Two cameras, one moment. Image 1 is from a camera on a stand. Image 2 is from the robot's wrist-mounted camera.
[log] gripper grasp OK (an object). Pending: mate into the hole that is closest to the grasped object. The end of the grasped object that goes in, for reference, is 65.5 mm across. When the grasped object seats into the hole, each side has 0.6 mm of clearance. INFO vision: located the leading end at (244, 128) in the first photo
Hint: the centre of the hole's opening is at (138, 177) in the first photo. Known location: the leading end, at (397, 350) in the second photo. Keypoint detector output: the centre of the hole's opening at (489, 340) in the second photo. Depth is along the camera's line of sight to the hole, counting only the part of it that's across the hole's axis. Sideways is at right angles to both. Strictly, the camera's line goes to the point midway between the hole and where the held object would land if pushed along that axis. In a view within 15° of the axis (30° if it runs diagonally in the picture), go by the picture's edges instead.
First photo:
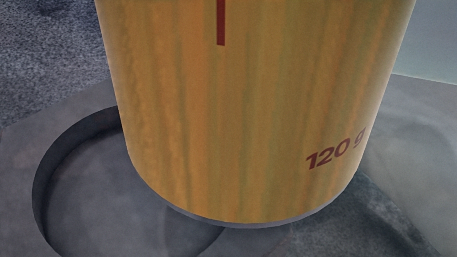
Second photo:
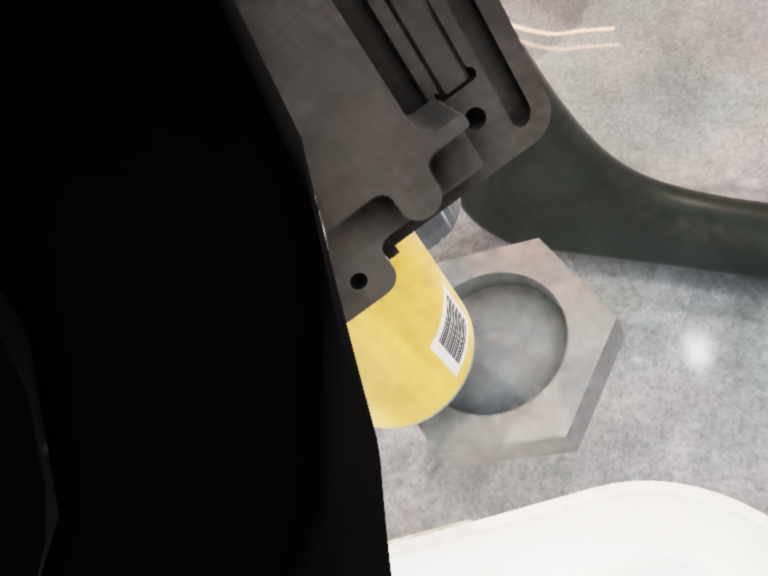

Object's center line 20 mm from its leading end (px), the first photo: (247, 73)
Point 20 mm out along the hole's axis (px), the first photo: (131, 141)
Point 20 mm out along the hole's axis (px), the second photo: (473, 320)
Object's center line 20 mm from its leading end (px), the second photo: (378, 332)
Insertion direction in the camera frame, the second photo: [0.44, 0.46, 0.77]
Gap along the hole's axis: 28.6 mm
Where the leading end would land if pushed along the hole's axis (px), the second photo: (424, 375)
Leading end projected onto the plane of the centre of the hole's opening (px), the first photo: (236, 182)
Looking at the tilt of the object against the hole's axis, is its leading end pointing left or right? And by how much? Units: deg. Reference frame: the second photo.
1.2 degrees left
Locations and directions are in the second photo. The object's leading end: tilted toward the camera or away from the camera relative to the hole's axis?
Away
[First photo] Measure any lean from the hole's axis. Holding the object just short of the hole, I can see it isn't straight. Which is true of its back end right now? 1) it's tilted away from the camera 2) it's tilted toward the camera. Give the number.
1
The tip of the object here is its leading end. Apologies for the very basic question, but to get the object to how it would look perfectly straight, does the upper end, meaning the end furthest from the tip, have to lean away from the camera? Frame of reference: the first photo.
No
